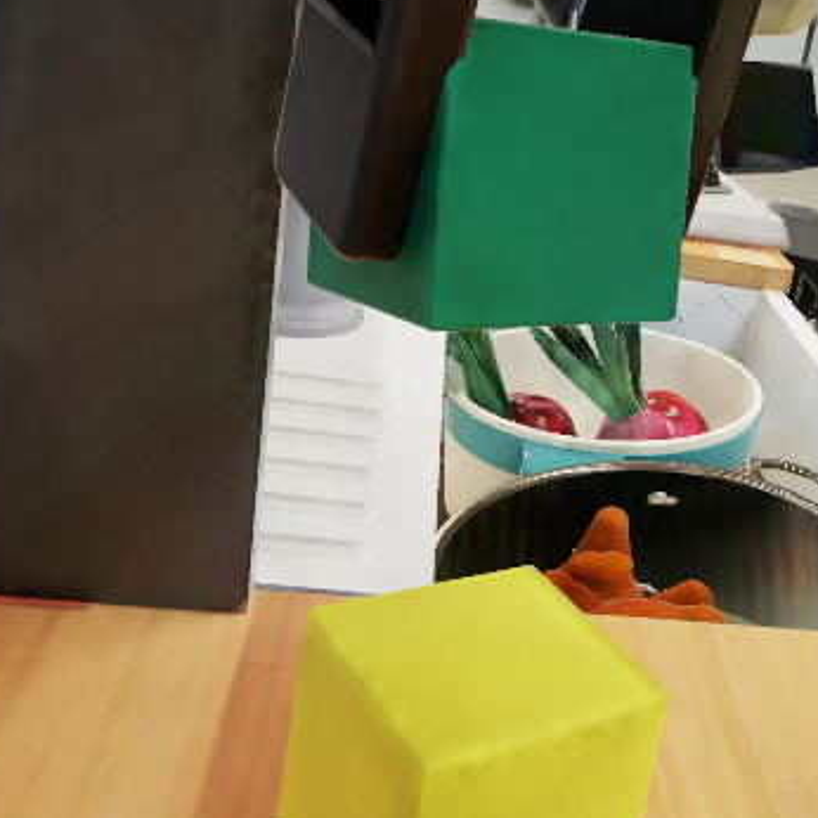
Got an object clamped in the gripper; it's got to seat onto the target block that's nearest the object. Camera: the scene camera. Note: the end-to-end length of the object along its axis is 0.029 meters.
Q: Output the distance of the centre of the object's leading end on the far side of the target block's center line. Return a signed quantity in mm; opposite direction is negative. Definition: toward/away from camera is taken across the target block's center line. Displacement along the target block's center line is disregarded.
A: +8.5
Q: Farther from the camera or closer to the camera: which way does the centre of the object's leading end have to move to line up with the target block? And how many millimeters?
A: 8.5 mm closer
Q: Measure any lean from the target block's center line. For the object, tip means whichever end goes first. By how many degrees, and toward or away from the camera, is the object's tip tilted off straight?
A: 8 degrees, toward the camera.
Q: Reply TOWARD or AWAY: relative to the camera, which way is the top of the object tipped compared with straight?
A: AWAY
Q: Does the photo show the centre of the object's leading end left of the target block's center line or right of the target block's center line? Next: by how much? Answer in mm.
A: 6.2 mm left
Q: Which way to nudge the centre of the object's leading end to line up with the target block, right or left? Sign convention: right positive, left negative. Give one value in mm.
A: +6.2
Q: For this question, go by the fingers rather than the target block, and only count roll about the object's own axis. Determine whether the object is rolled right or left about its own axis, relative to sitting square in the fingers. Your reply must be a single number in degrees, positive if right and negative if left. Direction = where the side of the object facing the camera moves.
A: 0
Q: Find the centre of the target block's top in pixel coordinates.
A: (487,649)
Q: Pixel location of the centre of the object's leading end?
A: (489,303)
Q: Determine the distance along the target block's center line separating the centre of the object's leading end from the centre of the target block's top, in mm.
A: 36.2
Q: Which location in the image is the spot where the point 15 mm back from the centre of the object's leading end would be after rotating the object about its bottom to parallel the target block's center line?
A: (512,169)
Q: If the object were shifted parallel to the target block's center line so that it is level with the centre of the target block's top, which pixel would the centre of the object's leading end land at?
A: (438,600)
